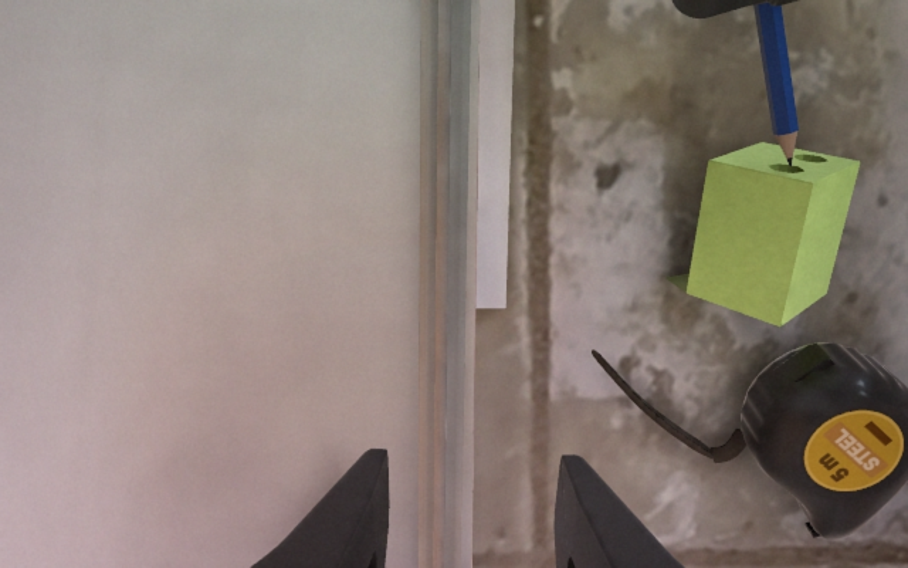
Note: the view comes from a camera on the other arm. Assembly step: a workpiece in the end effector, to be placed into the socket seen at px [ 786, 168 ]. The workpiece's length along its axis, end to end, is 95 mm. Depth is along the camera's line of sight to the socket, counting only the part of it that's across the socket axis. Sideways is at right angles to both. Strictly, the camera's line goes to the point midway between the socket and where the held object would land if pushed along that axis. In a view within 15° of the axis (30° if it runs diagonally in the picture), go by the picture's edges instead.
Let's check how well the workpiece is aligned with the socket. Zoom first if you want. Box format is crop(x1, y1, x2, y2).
crop(700, 40, 870, 210)
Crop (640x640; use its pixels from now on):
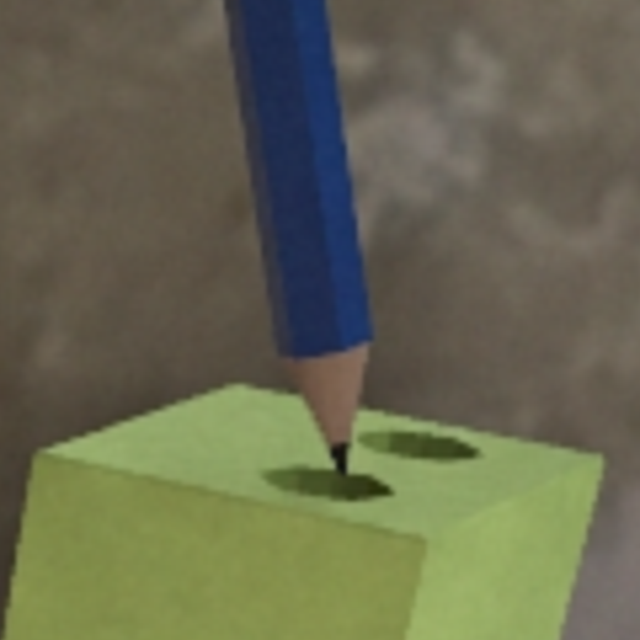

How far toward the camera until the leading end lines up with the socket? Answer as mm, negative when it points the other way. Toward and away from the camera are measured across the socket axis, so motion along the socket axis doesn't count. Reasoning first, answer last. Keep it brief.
Leading end at (343,475), socket at (326,483)
Gap along the axis ≈ 2.6 mm
Pushed straight in, it lands at (336,506)
Its miss has a component of 21.3 px toward the camera
Scale that way ≈ 2.94 px/mm
Offset = 21.3 / 2.94 = 7.2 mm
=> -7.2

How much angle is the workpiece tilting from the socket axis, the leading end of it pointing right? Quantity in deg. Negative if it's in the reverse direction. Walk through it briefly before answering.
Leading end at (343,475)
30 mm back along its center line: (291,117)
If it were straight, that would be at (423,106)
The difference has a component of 128.6 px left
At about 13.57 px/mm, that's 128.6 / 13.57 = 9.5 mm
Its back end leans asin(9.5 / 30) = 18° that way, so its leading end points right
=> +18
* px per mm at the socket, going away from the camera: 2.9
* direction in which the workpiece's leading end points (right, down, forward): [0.27, 0.92, 0.29]
